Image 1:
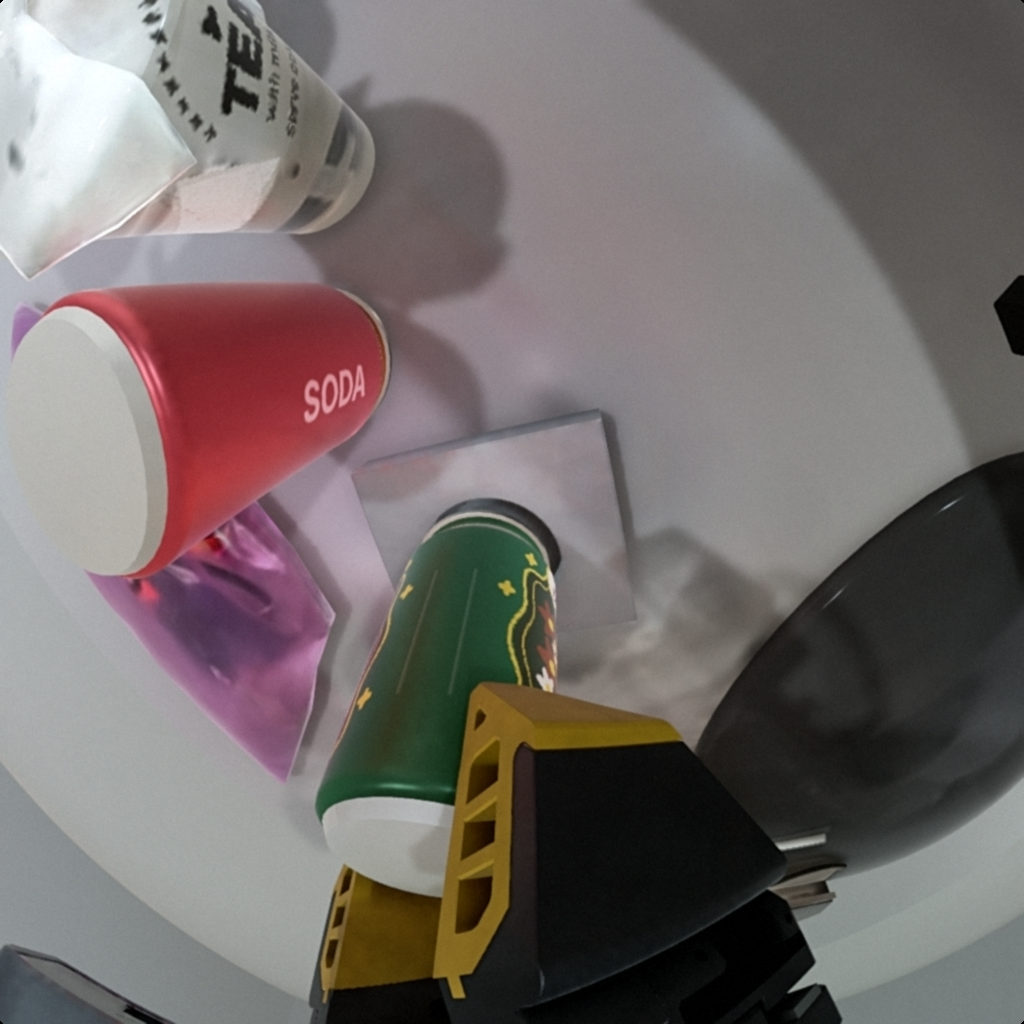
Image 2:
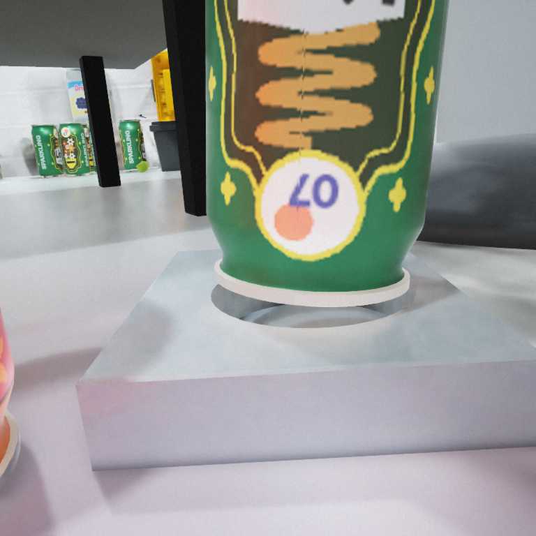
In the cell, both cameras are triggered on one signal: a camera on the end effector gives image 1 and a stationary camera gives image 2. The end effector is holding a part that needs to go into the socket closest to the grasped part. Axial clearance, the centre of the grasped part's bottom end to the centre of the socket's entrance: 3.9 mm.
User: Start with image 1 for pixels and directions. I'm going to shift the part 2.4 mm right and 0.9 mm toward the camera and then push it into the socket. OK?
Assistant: Not yet. Swing the part's rear end 5° left and 3° toward the camera, pivoting on its leading end. Then make that move, and guide it straight in.
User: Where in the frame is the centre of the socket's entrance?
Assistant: x=491, y=563
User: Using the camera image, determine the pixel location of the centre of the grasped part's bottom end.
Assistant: x=483, y=567
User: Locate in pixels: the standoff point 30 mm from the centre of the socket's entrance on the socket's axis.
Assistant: x=478, y=604
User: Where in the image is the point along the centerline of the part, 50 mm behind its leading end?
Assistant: x=466, y=654
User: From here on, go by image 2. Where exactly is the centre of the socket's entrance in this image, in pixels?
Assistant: x=311, y=287
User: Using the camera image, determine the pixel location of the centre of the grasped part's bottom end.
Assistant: x=309, y=276
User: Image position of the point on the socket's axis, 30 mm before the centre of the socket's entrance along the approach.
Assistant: x=307, y=180
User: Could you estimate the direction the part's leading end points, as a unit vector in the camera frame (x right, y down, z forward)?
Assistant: [-0.03, 0.97, 0.24]
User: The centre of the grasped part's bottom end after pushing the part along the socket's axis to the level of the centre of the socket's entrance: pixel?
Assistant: x=310, y=290
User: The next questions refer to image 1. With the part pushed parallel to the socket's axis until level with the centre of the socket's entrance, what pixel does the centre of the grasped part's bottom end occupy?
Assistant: x=485, y=563
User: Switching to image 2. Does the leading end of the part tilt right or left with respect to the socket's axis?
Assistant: Left
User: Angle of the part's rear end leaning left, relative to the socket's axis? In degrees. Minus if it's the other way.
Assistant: -5
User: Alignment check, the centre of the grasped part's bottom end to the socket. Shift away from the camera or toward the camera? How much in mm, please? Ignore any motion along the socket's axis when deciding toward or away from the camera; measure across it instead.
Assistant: Away, 2.6 mm
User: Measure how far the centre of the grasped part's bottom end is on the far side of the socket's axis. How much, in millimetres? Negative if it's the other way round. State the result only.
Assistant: -2.6
